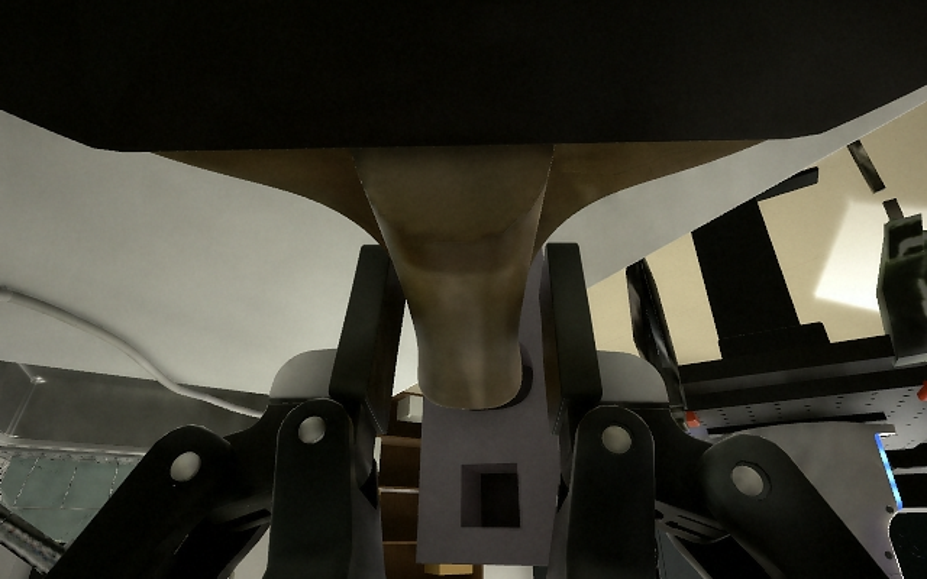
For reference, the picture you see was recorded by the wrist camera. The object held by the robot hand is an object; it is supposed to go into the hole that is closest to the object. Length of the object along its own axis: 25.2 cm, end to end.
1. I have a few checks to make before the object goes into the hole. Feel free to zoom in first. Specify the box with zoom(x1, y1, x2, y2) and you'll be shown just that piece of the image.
zoom(100, 50, 580, 530)
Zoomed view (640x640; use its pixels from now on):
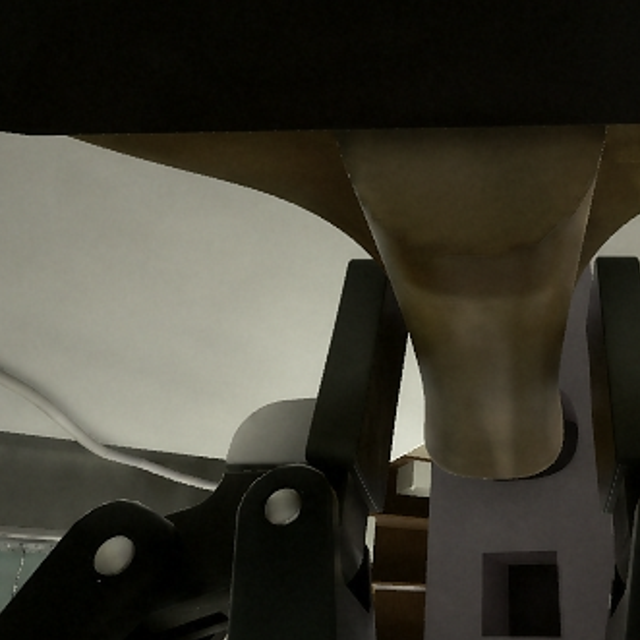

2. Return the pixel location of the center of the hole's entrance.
[516, 430]

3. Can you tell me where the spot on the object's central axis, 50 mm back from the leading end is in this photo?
[487, 327]

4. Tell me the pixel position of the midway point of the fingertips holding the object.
[495, 290]

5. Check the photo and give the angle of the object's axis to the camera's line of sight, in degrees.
20.0 degrees

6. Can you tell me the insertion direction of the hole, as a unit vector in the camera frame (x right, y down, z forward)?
[0.25, 0.44, 0.86]

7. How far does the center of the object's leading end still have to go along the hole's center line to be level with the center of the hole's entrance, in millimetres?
29.9 mm

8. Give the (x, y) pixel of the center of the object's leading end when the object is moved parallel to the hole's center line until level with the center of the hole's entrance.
[518, 457]

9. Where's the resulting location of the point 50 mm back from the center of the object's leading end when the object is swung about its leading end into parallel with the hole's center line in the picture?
[426, 343]

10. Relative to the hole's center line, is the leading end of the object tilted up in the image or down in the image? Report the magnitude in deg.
down, 2.7 degrees

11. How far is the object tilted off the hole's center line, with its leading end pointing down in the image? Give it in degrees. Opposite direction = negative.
2.7

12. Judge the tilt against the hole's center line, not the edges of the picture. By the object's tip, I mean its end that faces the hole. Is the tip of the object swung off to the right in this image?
No.

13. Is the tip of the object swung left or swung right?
It's swung left.

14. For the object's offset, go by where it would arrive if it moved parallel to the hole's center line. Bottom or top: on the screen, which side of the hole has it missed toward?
bottom

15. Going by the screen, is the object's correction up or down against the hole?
The correction is up on the screen.

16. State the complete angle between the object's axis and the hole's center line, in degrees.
12.7 degrees
